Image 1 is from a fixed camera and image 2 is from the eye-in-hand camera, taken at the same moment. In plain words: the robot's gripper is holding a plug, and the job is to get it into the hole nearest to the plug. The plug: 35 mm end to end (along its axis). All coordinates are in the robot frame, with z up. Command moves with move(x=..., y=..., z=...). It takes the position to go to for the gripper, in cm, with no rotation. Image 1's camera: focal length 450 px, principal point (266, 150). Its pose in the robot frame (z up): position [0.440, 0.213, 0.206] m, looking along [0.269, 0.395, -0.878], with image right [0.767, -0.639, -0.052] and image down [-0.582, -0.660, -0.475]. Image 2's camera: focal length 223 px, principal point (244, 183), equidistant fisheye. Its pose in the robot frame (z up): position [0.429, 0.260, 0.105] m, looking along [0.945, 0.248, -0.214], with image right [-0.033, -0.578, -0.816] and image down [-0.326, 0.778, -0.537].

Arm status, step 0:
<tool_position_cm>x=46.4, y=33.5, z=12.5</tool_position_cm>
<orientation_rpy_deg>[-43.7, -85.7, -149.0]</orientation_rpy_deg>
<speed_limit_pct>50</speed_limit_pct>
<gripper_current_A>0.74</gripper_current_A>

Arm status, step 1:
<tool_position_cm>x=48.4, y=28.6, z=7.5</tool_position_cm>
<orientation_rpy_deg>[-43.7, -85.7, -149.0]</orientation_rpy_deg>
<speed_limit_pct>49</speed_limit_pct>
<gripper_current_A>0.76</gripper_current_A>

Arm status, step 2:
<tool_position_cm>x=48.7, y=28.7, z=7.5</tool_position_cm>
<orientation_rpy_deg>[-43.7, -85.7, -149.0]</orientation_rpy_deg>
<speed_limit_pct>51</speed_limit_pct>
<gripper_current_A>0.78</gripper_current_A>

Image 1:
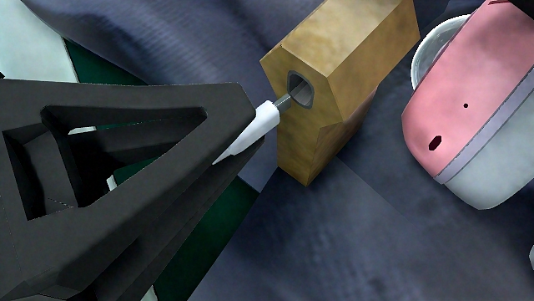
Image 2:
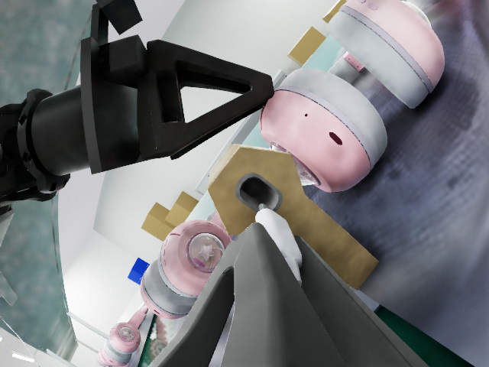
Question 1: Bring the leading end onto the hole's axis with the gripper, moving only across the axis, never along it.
move(x=48.7, y=28.4, z=8.0)

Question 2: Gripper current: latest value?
0.78 A
